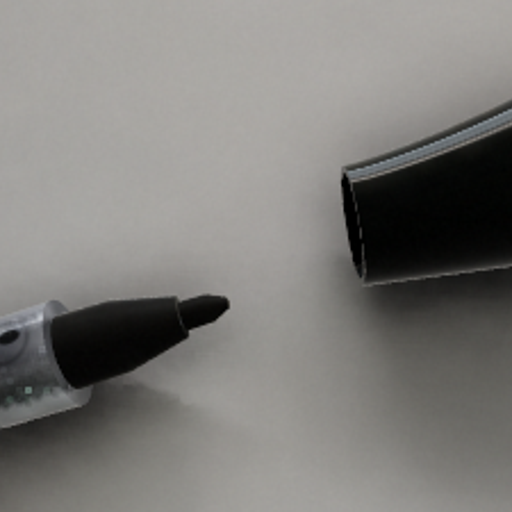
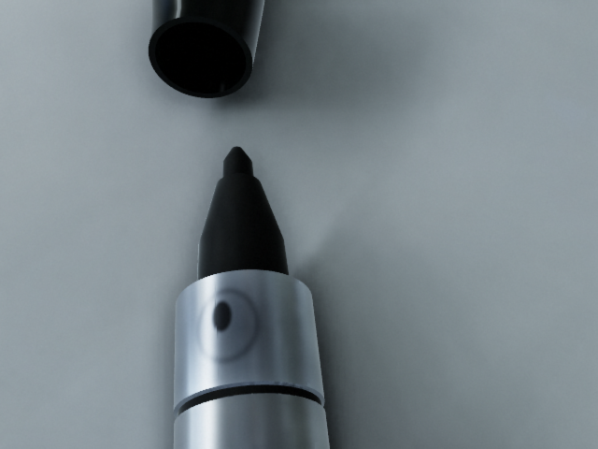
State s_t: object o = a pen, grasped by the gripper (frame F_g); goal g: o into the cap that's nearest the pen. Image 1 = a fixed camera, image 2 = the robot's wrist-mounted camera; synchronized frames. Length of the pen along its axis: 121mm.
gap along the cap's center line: 17 mm
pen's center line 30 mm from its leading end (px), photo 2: (247, 355)
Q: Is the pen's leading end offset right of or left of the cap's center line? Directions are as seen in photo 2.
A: right
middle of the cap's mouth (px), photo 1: (352, 226)
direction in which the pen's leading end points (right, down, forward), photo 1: [0.94, -0.29, -0.19]
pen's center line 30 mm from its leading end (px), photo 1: (30, 364)
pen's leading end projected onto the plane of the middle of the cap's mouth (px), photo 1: (362, 277)
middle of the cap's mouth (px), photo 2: (200, 59)
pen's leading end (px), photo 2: (236, 148)
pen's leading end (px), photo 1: (230, 301)
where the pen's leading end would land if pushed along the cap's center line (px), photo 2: (246, 63)
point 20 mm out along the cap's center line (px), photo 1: (202, 256)
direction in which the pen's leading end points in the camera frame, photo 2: [-0.10, -0.82, 0.57]
